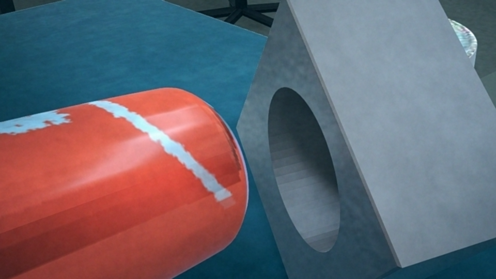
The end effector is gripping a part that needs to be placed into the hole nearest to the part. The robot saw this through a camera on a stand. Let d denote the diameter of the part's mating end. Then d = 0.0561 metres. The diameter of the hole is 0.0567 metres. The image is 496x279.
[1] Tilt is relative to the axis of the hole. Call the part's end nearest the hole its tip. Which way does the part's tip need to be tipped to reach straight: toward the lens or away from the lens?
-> Toward the lens, by 25.3°.
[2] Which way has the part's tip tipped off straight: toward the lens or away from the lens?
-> Away from the lens, by 25.3°.
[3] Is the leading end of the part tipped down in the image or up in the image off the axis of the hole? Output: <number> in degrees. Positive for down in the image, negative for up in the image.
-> -5.8
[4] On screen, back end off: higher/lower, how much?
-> Lower, 5.8°
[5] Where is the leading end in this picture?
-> (196, 167)
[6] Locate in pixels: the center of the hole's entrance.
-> (299, 169)
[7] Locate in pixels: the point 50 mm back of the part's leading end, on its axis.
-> (52, 220)
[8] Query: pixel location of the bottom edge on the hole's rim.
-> (320, 252)
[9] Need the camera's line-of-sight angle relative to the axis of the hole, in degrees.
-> 69.8°
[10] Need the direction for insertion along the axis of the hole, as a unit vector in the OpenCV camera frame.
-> [0.93, -0.22, 0.28]
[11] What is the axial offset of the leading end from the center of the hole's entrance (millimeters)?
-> 34 mm
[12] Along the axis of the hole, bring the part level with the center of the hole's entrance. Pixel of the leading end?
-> (294, 143)
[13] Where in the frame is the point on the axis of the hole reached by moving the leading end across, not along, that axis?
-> (202, 195)
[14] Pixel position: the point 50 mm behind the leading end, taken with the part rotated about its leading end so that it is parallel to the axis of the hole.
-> (35, 207)
